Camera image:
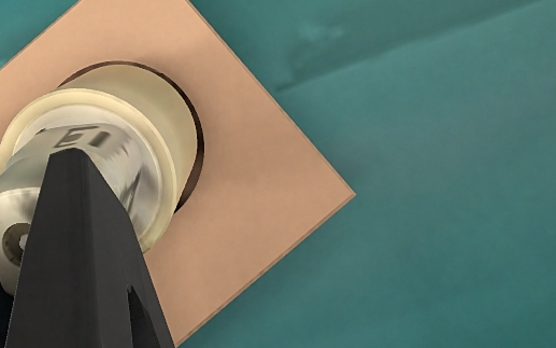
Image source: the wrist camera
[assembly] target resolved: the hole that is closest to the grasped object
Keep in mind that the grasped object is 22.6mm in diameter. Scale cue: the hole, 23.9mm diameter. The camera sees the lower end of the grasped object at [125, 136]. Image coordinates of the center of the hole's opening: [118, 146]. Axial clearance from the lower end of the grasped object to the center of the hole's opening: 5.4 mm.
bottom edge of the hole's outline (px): [118, 233]
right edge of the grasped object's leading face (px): [198, 138]
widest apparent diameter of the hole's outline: 173 px
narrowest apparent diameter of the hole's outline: 168 px
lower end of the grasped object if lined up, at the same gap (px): [113, 146]
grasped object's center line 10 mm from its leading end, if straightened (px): [115, 135]
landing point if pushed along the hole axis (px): [130, 136]
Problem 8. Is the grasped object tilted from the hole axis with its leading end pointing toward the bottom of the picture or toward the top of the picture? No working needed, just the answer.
up
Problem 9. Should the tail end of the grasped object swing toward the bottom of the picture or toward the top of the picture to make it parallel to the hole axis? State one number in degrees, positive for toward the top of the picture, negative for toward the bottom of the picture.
15.9
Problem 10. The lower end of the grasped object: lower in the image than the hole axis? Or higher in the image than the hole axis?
higher
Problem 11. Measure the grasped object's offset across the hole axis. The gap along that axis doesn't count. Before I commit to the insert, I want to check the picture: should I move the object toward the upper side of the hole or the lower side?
Move it toward the lower side in the picture.
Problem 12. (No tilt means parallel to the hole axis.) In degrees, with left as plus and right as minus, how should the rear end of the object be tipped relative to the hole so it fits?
-7.4°
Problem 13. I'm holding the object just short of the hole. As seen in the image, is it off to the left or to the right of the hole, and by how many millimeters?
To the right, 1.6 mm
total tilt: 17.6°
